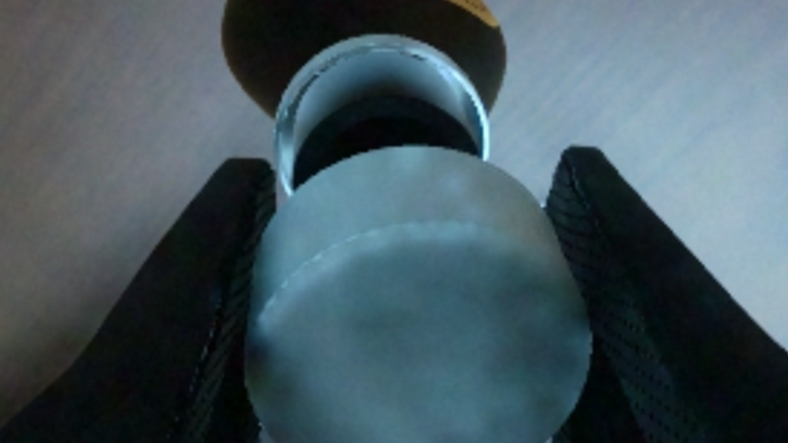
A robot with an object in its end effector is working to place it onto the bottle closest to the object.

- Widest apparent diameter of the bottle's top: 194 px
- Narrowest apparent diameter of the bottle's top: 172 px
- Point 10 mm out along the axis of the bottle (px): [395, 226]
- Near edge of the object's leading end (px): [386, 146]
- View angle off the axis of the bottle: 26.7°
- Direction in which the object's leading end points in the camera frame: [-0.10, -0.49, 0.87]
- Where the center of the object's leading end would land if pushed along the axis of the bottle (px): [390, 171]
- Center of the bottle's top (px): [389, 188]
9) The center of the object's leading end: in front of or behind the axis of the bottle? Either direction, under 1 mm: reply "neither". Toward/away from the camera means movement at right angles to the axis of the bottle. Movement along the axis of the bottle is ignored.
In front
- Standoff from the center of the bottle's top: 26.6 mm
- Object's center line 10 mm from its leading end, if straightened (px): [419, 347]
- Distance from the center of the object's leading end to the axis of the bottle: 2.4 mm
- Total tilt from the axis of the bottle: 0.7°
